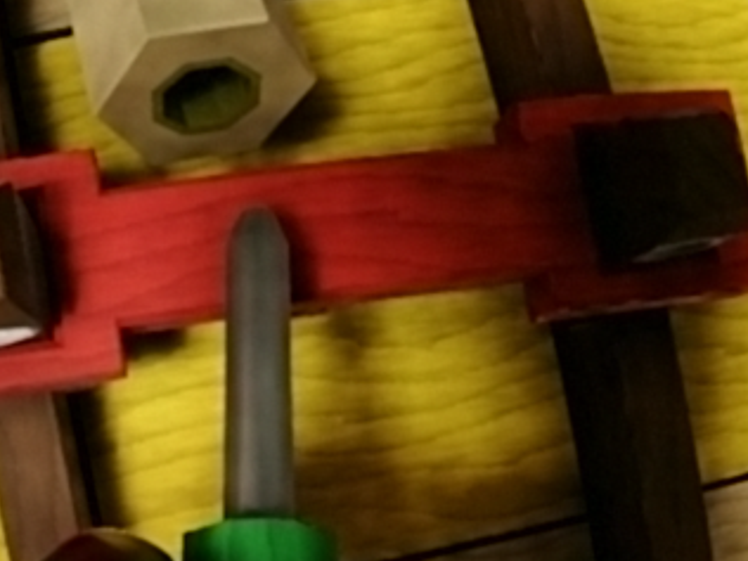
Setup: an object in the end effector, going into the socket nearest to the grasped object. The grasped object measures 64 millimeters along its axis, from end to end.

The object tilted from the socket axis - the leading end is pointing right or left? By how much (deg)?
13° right
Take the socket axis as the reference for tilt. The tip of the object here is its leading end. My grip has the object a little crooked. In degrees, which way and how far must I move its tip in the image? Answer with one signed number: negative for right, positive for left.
13°
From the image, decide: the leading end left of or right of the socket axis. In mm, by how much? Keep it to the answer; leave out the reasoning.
1.5 mm right
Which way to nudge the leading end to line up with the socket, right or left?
left
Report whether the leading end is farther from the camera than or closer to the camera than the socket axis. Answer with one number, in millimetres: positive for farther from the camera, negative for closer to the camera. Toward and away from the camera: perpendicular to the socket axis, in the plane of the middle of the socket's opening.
+2.6
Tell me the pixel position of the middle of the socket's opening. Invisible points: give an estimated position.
(206, 97)
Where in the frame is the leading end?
(255, 214)
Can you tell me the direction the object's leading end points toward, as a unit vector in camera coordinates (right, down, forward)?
[0.03, -0.92, 0.38]
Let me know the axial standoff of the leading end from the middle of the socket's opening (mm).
16.5
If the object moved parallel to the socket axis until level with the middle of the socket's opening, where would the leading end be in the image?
(222, 107)
